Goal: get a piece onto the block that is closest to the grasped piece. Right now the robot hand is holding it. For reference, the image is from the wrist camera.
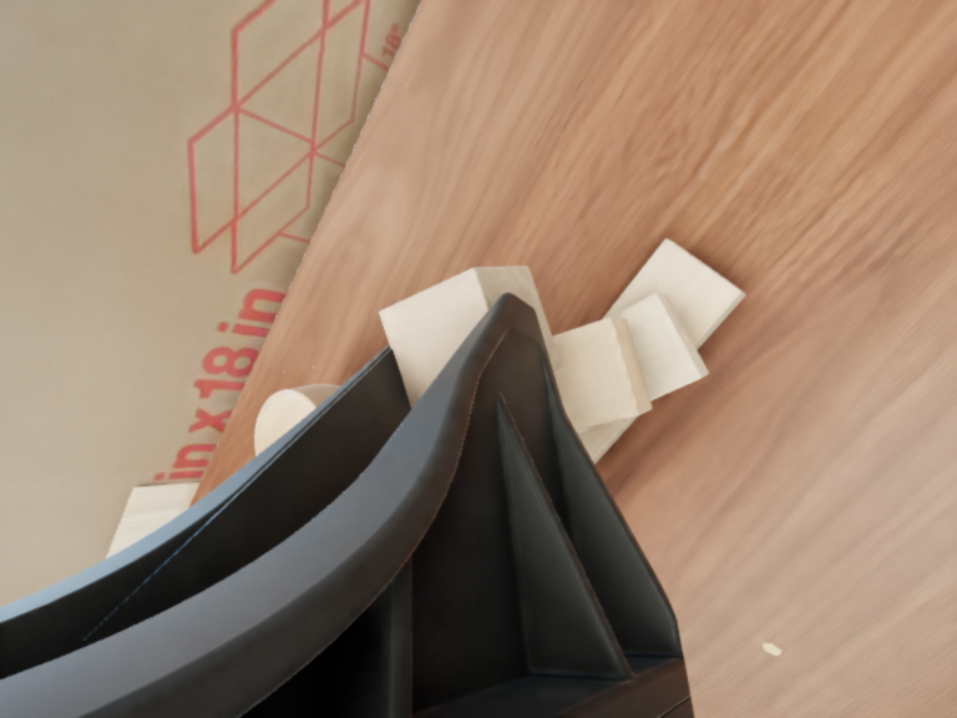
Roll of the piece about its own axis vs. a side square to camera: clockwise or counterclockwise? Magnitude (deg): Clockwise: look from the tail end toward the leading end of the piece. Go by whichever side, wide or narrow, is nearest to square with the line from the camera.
counterclockwise, 4°
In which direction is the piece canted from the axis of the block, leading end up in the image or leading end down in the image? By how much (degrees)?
up, 8°
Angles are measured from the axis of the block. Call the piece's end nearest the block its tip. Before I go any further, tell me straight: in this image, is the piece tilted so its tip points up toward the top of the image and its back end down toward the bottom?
Yes
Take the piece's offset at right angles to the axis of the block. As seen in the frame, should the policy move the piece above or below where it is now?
Below
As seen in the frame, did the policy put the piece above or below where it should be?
Above
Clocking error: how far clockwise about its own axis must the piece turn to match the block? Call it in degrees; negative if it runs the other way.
0
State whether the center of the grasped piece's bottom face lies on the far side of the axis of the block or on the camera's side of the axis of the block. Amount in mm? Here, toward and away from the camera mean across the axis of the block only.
far side, 14.1 mm
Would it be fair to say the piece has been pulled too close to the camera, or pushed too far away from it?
pushed
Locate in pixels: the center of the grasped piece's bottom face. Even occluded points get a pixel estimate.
[499, 333]
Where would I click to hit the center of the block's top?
[579, 378]
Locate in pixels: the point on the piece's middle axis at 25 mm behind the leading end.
[450, 347]
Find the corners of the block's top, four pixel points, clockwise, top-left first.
[524, 344], [611, 315], [640, 416], [549, 436]
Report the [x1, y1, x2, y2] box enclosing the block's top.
[524, 315, 640, 436]
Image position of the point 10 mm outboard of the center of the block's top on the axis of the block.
[565, 380]
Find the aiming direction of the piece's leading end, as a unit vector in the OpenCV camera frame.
[0.50, -0.17, 0.85]
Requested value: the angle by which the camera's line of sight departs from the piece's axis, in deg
29°
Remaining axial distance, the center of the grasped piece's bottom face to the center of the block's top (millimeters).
19.8 mm
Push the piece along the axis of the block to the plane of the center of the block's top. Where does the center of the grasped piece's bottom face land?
[531, 333]
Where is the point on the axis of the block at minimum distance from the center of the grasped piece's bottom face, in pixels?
[550, 383]
